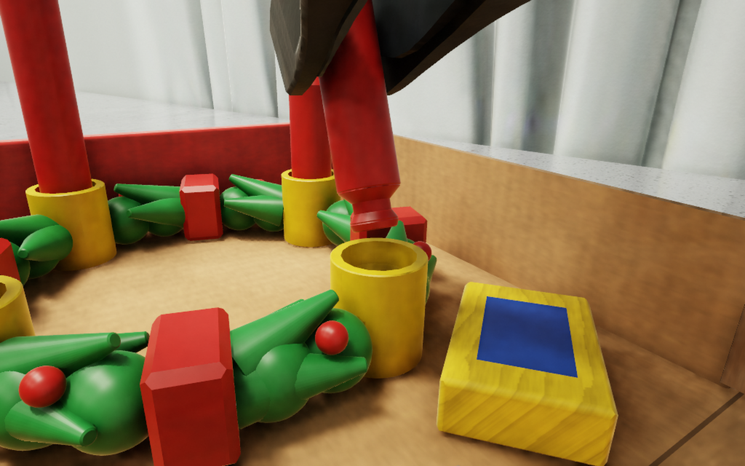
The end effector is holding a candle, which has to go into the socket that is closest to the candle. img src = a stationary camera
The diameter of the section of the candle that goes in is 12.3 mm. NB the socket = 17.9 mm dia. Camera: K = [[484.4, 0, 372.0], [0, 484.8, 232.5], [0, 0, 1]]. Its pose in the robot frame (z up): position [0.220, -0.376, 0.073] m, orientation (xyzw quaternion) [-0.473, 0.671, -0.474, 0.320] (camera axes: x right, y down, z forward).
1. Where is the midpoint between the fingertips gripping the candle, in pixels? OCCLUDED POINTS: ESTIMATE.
(334, 58)
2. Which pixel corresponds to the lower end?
(375, 229)
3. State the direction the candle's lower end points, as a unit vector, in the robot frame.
[-0.37, -0.05, -0.93]
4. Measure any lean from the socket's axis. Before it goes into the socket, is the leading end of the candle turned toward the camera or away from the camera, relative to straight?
toward
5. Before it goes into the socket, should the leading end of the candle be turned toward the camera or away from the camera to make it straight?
away
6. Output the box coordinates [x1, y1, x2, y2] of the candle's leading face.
[351, 225, 399, 233]
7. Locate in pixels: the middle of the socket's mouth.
(379, 254)
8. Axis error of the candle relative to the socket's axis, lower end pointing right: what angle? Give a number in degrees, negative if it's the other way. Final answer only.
10
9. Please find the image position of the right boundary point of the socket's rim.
(417, 255)
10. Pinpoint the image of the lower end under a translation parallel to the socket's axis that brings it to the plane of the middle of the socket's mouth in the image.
(374, 248)
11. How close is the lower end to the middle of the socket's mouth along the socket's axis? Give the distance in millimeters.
5 mm
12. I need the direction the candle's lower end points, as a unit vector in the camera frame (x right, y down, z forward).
[0.16, 0.99, 0.02]
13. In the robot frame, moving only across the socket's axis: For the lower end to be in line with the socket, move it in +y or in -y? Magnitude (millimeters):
0 mm
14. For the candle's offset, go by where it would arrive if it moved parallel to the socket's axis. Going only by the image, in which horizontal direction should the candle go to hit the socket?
Rightward
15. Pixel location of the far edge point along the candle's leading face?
(376, 228)
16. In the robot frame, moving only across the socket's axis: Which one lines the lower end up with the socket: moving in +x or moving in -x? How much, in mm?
4 mm -x
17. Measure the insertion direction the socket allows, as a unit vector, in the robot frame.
[0.00, 0.00, -1.00]
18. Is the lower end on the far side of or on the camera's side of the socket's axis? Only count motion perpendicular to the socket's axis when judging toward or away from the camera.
Far side
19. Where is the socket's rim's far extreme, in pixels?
(379, 241)
